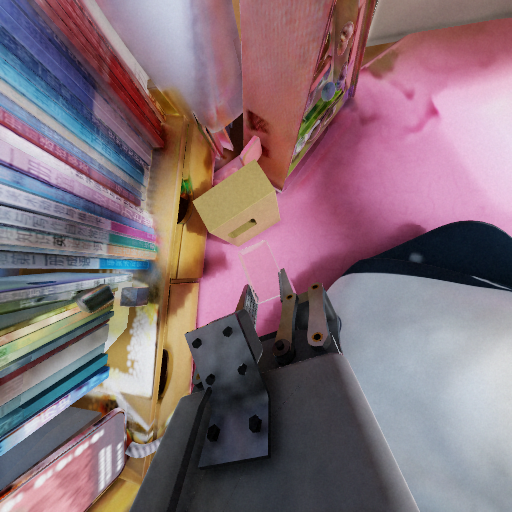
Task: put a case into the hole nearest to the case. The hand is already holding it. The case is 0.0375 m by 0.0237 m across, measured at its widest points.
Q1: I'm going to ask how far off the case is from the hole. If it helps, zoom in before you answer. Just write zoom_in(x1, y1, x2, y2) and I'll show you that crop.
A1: zoom_in(210, 170, 350, 310)
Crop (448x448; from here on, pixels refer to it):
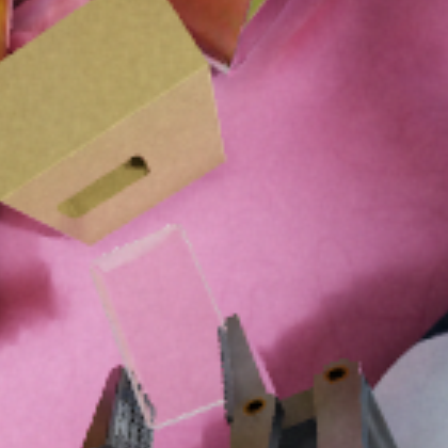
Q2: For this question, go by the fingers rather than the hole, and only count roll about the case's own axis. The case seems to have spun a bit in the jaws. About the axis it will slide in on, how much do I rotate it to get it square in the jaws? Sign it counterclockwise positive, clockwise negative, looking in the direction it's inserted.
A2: 8°
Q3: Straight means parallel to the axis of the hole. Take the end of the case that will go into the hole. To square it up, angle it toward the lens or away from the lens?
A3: Toward the lens
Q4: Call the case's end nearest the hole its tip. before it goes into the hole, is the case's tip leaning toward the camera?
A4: no
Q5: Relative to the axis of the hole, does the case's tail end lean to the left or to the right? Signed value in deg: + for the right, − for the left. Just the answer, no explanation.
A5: -8
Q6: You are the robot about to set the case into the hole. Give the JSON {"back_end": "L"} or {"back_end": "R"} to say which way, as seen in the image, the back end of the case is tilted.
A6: {"back_end": "L"}
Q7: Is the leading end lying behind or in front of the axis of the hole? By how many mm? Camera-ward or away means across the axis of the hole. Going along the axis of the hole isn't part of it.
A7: Unclear from this view: probably between 37.0 mm in front and 20.0 mm in front. A closer look or another angle would help.
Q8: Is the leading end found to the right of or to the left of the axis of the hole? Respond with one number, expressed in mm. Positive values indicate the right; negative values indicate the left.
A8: -0.5
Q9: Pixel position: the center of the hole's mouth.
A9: [104, 188]
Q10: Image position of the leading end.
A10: [137, 247]
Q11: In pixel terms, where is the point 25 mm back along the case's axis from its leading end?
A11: [162, 308]
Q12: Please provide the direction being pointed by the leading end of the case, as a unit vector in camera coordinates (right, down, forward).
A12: [-0.36, -0.89, 0.27]
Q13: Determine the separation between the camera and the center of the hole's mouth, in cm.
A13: 24.4 cm
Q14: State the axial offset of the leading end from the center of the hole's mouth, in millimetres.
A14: 33.9
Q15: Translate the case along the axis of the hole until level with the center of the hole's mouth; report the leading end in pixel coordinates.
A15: [93, 172]
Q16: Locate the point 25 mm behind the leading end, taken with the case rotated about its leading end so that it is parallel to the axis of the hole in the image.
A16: [171, 305]
